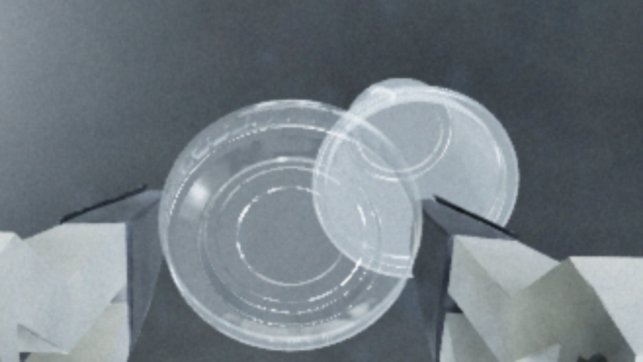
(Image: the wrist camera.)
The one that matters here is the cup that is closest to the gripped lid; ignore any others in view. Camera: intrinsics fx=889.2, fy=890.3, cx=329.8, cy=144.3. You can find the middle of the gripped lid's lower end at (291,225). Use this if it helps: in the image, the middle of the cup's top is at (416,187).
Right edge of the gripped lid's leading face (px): (422,205)
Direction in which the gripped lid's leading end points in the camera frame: [-0.04, -0.35, 0.94]
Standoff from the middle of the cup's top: 26.4 mm
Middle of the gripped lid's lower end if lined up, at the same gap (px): (434,245)
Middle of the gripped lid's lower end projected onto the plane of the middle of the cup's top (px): (292,169)

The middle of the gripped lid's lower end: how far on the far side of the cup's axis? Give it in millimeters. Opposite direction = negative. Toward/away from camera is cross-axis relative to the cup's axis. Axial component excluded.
-8.2

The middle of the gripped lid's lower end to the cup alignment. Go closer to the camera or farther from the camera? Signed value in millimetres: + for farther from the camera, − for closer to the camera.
8.2
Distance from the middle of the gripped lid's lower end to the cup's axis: 26.2 mm
